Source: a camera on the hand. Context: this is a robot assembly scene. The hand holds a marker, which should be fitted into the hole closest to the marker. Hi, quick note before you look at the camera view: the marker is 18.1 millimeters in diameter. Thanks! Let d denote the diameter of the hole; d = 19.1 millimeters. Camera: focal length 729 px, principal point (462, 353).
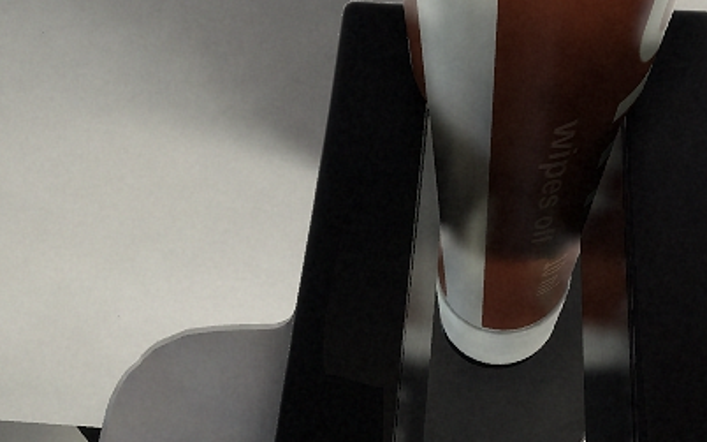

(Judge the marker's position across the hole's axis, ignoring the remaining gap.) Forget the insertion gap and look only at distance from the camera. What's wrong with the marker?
Too close to the camera.
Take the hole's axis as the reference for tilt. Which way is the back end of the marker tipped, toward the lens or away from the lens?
Toward the lens
